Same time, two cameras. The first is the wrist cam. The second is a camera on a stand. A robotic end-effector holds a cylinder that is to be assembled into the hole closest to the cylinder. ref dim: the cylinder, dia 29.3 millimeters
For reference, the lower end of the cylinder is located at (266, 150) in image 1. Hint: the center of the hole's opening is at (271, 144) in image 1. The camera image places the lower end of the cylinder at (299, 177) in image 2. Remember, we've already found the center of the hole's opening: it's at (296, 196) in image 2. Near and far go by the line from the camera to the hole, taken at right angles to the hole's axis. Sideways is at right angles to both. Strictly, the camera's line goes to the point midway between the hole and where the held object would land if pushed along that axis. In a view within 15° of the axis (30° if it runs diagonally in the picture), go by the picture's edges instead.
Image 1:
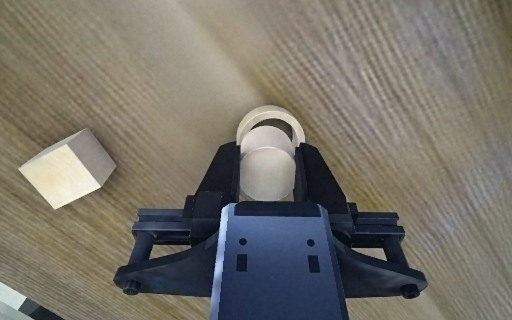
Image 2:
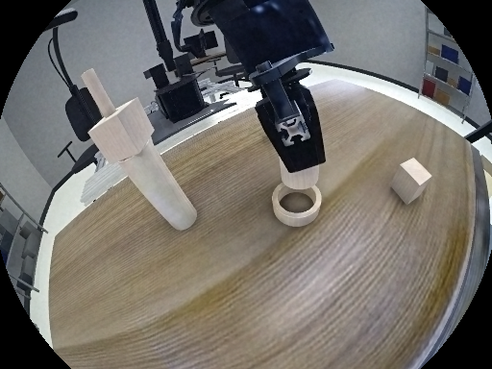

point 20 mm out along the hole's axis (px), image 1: (277, 156)
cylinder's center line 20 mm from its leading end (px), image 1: (266, 165)
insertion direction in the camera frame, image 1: [-0.11, -0.39, 0.91]
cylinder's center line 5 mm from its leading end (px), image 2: (299, 172)
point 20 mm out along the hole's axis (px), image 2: (297, 179)
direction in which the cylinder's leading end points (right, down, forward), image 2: [0.20, 0.75, 0.63]
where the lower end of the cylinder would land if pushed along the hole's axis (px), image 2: (299, 190)
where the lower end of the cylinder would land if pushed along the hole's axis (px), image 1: (262, 140)
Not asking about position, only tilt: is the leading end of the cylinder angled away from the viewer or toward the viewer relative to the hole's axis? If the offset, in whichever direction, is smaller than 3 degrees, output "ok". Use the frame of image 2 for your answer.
toward
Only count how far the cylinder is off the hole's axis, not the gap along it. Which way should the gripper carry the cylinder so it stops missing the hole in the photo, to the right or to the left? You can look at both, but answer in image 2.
It should carry it to the left.
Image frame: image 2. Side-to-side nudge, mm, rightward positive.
-2 mm
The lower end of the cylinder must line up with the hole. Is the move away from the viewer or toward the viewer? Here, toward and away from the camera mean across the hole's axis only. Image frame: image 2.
toward
